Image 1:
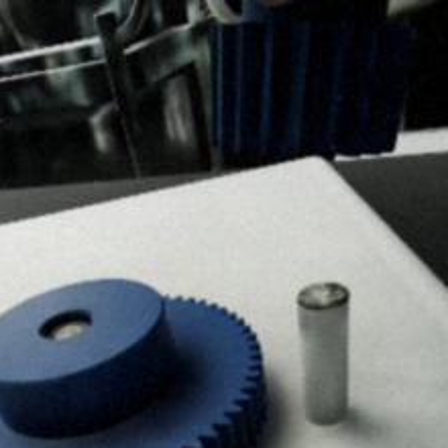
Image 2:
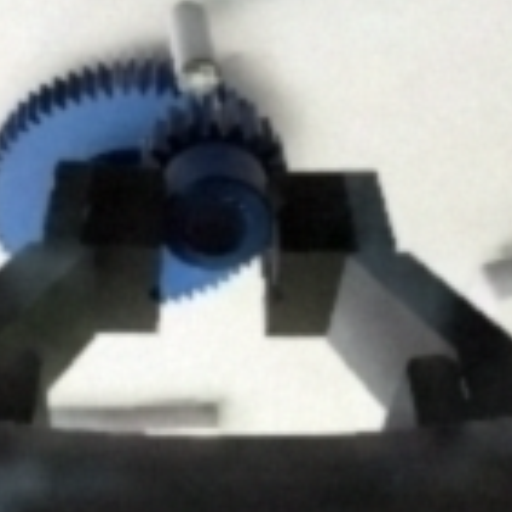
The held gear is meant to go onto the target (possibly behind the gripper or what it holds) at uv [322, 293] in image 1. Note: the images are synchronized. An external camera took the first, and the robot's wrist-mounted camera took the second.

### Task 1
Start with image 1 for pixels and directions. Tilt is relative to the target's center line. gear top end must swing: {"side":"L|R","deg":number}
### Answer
{"side":"L","deg":9}
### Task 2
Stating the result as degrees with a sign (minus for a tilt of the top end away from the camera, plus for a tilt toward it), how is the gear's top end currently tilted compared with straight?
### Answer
-8°
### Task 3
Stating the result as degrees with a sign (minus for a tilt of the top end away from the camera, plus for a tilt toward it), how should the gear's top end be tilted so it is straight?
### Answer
+8°
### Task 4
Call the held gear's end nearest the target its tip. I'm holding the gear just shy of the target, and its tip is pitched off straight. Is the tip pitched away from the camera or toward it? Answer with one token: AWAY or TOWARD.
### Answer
TOWARD
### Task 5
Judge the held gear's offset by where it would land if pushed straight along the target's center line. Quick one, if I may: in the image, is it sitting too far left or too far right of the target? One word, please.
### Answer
left
